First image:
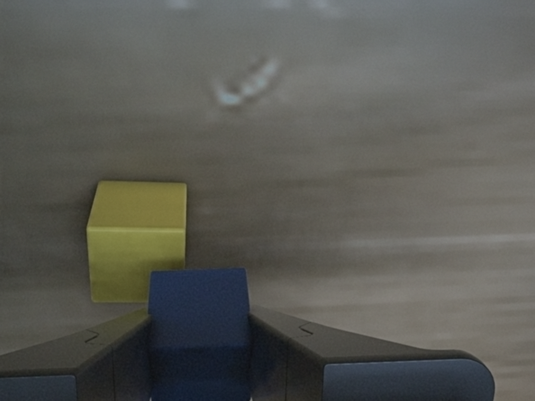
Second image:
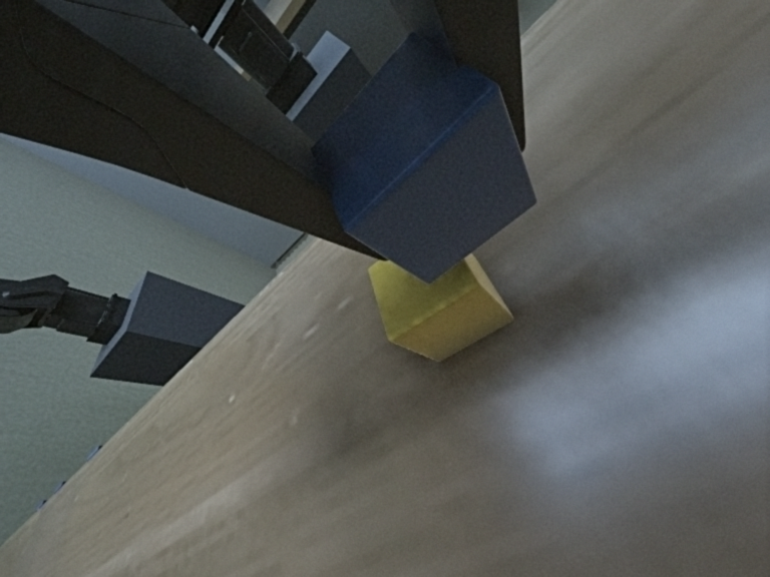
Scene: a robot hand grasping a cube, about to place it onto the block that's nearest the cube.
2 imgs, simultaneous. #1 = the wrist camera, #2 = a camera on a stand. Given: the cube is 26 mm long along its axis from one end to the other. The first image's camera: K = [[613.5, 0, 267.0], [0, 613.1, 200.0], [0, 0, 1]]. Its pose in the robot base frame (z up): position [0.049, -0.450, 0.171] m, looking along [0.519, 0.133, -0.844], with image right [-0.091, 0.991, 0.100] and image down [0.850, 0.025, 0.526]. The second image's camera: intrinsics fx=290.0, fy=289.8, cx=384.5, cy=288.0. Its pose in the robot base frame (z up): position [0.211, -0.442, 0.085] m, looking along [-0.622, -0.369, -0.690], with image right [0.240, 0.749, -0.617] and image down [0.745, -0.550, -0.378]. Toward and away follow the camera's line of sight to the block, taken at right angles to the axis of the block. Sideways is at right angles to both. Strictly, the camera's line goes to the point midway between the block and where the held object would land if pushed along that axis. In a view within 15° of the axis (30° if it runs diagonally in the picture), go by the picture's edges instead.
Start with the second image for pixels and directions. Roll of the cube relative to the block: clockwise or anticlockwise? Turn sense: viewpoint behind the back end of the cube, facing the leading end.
anticlockwise
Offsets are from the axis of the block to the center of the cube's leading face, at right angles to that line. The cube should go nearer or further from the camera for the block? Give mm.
Further, 5.8 mm.
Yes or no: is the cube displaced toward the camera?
Yes
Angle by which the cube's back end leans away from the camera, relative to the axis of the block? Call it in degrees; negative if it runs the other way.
-7
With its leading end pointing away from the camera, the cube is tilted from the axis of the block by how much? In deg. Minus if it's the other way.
7
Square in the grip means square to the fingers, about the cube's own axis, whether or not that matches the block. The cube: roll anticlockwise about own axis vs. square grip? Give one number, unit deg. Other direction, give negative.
1
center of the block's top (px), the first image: [137, 268]
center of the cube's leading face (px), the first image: [199, 298]
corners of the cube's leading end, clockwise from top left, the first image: [149, 269], [246, 266], [244, 324], [156, 329]
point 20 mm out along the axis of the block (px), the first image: [131, 315]
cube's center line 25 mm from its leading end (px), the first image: [200, 374]
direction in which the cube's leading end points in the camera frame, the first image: [-0.10, -0.62, 0.78]
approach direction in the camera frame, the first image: [-0.10, -0.53, 0.84]
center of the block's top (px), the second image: [412, 274]
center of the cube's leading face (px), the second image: [450, 210]
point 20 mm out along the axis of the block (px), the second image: [363, 237]
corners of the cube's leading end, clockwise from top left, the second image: [386, 216], [470, 139], [540, 202], [428, 287]
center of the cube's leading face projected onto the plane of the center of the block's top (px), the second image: [472, 237]
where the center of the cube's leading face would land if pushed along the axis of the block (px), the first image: [199, 272]
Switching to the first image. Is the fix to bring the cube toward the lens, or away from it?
Toward the lens, 0.8 mm.
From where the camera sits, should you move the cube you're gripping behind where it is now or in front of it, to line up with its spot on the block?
In front
